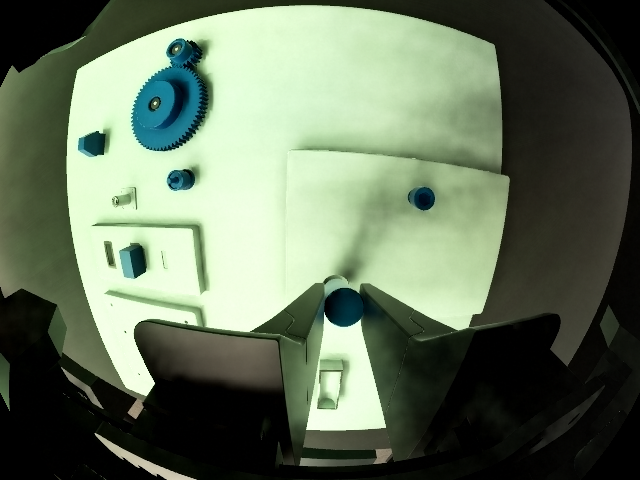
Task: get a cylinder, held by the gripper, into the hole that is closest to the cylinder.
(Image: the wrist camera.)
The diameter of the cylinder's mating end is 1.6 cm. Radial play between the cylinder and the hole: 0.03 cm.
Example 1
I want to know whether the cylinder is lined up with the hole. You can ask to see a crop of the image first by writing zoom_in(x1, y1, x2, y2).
zoom_in(280, 220, 440, 380)
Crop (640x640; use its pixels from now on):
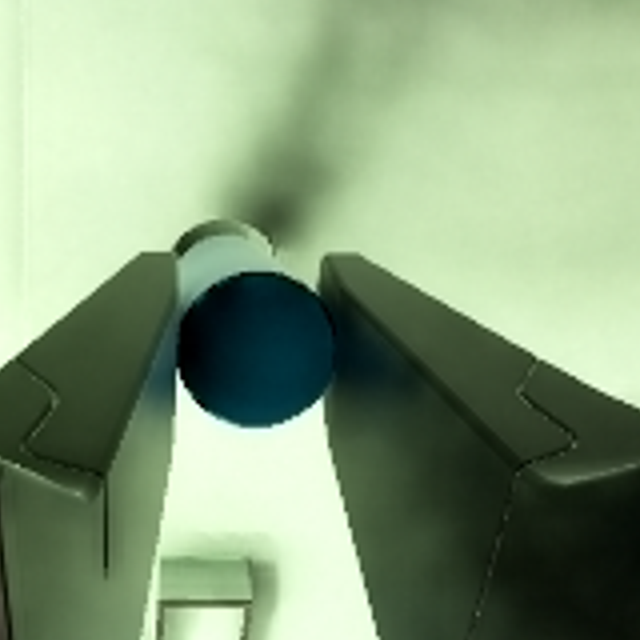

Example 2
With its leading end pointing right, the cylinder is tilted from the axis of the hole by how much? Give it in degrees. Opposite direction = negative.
-3

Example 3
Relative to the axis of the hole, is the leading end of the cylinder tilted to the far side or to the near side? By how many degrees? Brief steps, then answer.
Leading end at (226, 288)
30 mm back along its center line: (242, 319)
If it were straight, that would be at (239, 401)
The difference has a component of 73.3 px to the near side
At about 7.1 px/mm, that's 73.3 / 7.1 = 10.3 mm
Its rear end leans asin(10.3 / 30) = 20° that way, so its leading end points to the far side
Final answer: far side, 20°
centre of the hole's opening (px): (221, 269)
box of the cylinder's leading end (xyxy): [171, 234, 280, 341]
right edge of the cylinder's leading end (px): (280, 281)
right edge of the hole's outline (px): (275, 262)
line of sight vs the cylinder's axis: 8°
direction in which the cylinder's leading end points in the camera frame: [0.01, 0.09, 1.00]
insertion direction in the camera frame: [0.01, -0.26, 0.97]
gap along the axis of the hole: 8.6 mm
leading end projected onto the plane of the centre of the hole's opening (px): (223, 263)
